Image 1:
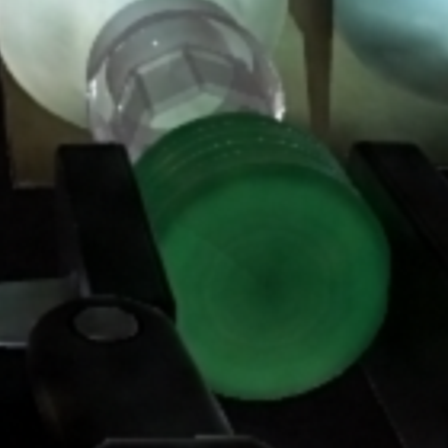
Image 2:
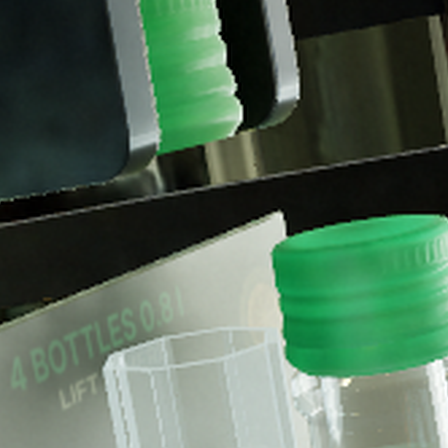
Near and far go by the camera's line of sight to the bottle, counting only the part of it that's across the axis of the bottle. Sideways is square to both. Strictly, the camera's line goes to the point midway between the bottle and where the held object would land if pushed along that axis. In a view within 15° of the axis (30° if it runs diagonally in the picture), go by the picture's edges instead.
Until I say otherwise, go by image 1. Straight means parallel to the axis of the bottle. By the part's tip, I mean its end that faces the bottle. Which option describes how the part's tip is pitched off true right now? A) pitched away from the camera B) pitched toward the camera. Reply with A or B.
A
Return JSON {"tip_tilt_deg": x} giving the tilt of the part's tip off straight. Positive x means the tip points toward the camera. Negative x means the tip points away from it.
{"tip_tilt_deg": -4}
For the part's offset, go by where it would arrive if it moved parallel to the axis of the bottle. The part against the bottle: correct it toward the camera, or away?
away
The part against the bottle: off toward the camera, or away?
toward the camera
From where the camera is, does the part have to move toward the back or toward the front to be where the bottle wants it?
back
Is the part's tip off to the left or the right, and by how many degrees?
The left, 2°
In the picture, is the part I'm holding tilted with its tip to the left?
Yes
